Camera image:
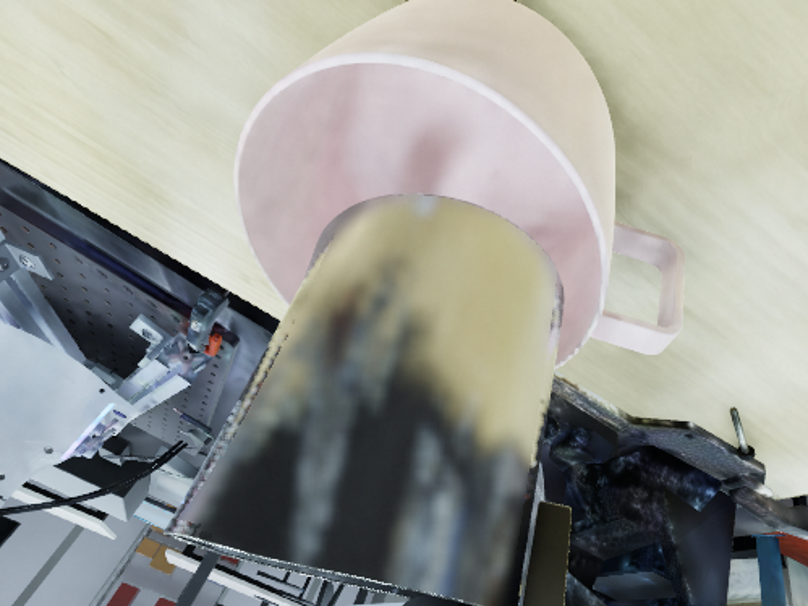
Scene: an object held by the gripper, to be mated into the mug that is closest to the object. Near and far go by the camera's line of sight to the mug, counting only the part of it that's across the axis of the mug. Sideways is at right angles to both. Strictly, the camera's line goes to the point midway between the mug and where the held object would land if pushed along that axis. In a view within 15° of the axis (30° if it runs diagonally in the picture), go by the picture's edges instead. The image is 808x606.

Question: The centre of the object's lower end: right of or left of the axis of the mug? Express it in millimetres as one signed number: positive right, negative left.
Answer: 10.4

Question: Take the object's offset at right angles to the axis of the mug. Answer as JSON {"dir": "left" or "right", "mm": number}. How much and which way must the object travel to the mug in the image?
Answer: {"dir": "left", "mm": 10.4}

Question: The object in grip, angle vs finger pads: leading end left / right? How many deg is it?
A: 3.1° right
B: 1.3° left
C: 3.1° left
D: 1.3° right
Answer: C

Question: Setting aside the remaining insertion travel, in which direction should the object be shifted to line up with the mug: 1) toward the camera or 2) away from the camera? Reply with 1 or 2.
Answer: 2

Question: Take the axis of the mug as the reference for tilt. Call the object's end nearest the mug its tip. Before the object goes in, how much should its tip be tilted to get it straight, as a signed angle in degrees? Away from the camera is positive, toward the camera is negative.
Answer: +5.4°

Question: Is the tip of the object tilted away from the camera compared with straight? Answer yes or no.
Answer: no

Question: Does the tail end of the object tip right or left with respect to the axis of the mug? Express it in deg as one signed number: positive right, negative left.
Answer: 9.4

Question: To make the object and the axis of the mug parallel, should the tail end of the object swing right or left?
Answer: Left
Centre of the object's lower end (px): (437,293)
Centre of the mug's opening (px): (409,276)
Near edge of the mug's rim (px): (491,97)
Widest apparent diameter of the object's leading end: 251 px
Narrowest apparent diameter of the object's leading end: 162 px
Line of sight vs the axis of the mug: 45.5°
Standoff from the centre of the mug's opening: 9.7 mm
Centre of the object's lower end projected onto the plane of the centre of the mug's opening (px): (447,273)
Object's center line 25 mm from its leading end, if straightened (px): (409,352)
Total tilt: 10.9°
